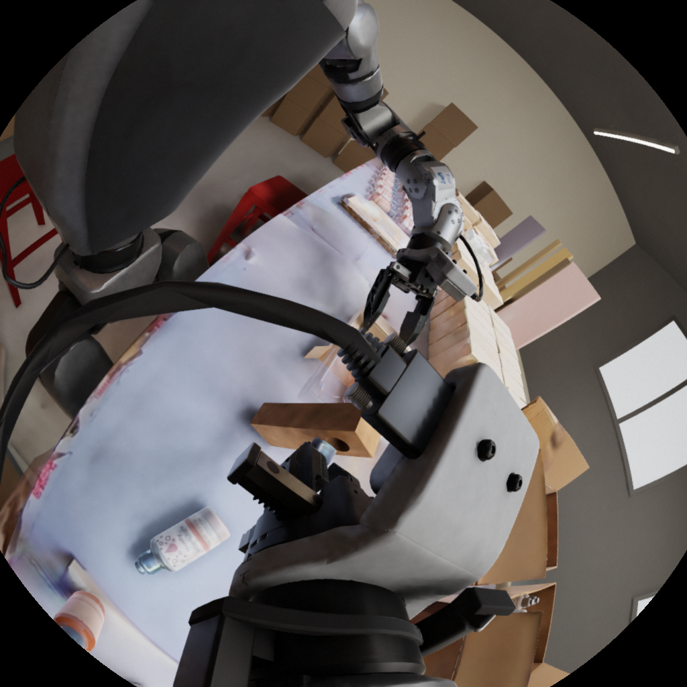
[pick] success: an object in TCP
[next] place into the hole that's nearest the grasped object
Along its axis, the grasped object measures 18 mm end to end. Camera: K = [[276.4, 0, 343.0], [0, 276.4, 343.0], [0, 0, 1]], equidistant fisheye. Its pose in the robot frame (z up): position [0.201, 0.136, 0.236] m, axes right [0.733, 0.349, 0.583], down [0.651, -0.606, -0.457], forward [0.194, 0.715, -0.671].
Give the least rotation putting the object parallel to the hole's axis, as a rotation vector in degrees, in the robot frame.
[-15, 0, 0]
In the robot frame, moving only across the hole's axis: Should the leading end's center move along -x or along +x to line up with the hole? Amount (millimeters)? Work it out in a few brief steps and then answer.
Move right ≈ 7.5 mm, along [0.90, 0.00, 0.43]
Move farther from the camera ≈ 6.5 mm, along [0.43, 0.00, -0.90]
x: 7.5 × 0.9 + 6.5 × 0.43 = 9.5 mm
Answer: +x, 9.5 mm
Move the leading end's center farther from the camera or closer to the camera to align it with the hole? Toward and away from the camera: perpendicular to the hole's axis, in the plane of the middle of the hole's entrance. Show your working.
Leading end at (325, 444), hole at (337, 444)
Gap along the axis ≈ 7.0 mm
Pushed straight in, it lands at (329, 436)
Its miss has a component of 4.2 px closer to the camera
Scale that way ≈ 0.65 px/mm
Offset = 4.2 / 0.65 = 6.5 mm
Answer: farther
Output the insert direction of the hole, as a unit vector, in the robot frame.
[0.00, 1.00, 0.00]
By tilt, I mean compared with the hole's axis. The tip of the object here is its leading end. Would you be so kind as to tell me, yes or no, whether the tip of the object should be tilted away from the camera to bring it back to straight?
Yes
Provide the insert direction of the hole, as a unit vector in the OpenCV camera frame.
[0.35, -0.61, 0.72]
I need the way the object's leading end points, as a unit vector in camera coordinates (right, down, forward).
[0.49, -0.70, 0.52]
